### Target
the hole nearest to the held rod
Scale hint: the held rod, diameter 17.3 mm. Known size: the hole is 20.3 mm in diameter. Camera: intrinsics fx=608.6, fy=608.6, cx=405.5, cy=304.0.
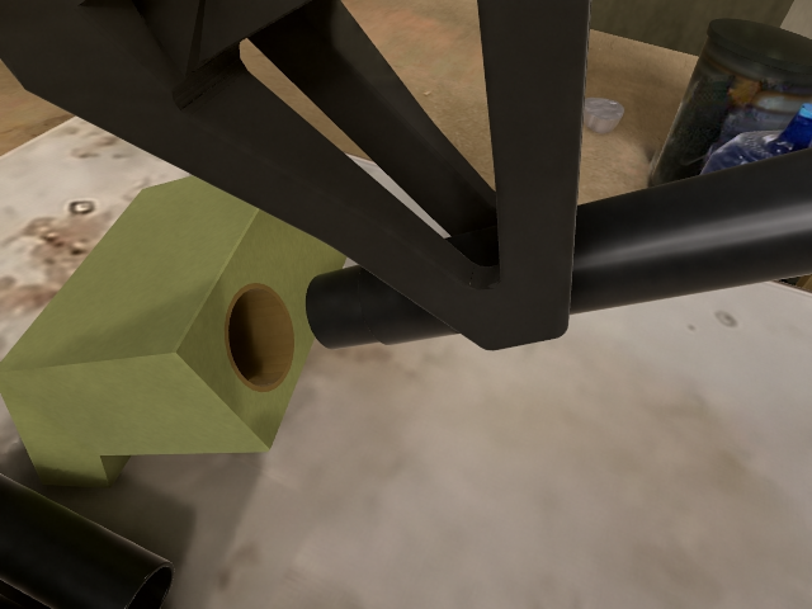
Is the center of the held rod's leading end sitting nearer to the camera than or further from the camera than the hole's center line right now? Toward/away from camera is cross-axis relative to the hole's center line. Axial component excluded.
further

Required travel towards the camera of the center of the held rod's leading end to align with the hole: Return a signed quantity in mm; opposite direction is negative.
1.9

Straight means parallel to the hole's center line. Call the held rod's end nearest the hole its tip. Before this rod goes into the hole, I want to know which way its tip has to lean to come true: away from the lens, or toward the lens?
Toward the lens

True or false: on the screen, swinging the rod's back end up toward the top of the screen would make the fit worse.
True

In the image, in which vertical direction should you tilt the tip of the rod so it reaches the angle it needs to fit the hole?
Up

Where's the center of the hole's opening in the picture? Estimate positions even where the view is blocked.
(262, 337)

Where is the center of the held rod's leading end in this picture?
(328, 311)

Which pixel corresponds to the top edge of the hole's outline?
(256, 288)

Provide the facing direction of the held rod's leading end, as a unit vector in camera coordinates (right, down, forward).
[-0.88, 0.18, 0.44]

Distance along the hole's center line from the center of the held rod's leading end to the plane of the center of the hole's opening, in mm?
15.4 mm

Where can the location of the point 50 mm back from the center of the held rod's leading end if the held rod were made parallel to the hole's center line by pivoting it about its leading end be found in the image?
(584, 278)

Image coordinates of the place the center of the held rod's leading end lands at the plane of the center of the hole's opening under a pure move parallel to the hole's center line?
(265, 320)

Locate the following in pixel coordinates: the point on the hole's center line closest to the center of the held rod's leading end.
(325, 329)

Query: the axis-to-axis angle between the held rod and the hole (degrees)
4°
